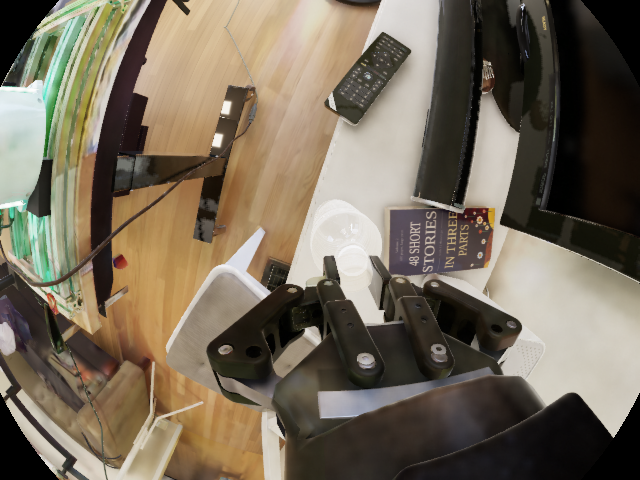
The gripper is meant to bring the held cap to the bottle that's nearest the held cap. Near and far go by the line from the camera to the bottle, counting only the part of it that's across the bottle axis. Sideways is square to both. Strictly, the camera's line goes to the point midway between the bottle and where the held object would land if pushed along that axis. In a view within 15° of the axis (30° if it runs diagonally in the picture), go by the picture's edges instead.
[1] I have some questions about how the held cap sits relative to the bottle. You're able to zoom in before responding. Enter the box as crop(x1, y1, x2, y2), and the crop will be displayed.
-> crop(300, 220, 400, 320)
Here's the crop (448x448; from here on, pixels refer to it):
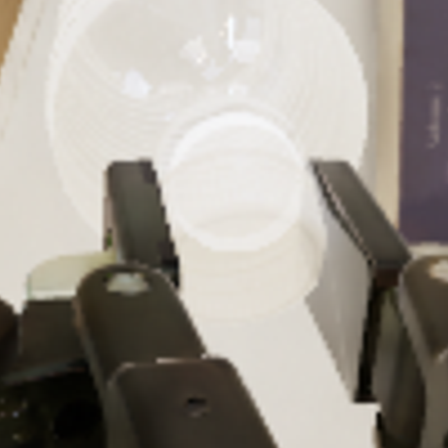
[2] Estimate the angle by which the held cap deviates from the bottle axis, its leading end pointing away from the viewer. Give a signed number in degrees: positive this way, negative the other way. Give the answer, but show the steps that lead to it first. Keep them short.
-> Leading end at (229, 215)
10 mm back along its center line: (239, 263)
If it were straight, that would be at (238, 239)
The difference has a component of 25.2 px away from the viewer
At about 6.3 px/mm, that's 25.2 / 6.3 = 4.0 mm
Its tail end leans asin(4.0 / 10) = 24° that way, so its leading end points toward the viewer
Answer: -24
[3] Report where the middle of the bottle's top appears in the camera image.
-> (239, 190)
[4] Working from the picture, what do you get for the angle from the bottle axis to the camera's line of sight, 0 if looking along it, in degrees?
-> 21°
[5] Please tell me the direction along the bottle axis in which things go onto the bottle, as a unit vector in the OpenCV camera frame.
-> [0.00, -0.24, 0.97]
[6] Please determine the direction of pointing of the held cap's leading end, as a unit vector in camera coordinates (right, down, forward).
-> [-0.05, -0.62, 0.78]
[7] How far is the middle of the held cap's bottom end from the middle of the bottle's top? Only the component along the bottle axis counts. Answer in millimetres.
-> 8.0 mm
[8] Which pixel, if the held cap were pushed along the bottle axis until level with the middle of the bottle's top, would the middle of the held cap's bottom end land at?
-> (223, 197)
